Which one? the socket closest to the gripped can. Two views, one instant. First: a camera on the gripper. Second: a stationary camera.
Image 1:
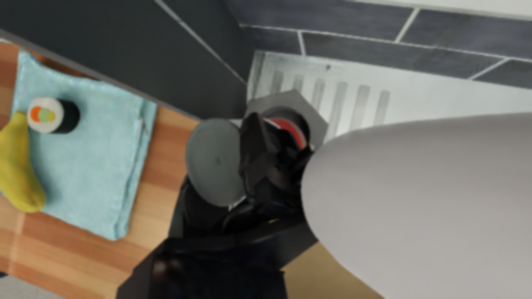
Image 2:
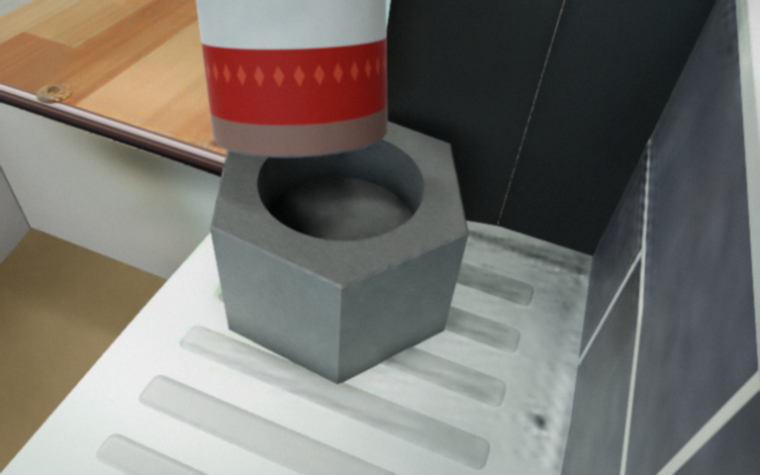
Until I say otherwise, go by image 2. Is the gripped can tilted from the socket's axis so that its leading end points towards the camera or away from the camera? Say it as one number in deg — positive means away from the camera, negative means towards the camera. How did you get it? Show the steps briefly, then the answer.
If it were straight, the gripped can would be seen about 54° from end-on
It's seen about 76° from end-on
Its tail end leans 76 - 54 = 22° away from the camera, so its leading end points towards the camera
Answer: -22

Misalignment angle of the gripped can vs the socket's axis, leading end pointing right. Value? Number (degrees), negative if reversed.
3

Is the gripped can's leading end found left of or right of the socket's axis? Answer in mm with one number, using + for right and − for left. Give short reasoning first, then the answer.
Leading end at (301, 134), socket at (341, 180)
Gap along the axis ≈ 14.0 mm
Pushed straight in, it lands at (303, 179)
Its miss has a component of 38.7 px left
Scale that way ≈ 3.92 px/mm
Offset = 38.7 / 3.92 = 9.9 mm
Answer: -9.9
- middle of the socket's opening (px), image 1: (280, 135)
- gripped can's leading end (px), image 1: (279, 148)
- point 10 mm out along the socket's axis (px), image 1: (277, 134)
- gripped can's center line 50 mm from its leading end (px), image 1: (231, 159)
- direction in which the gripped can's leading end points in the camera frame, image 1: [0.54, -0.11, 0.84]
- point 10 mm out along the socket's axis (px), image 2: (342, 149)
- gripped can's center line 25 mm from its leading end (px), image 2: (294, 23)
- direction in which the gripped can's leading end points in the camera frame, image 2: [0.01, 0.91, 0.41]
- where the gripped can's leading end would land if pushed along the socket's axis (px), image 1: (282, 149)

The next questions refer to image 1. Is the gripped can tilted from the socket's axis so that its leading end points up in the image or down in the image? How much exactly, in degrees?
up, 8 deg

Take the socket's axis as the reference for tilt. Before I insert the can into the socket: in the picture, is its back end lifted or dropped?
Dropped
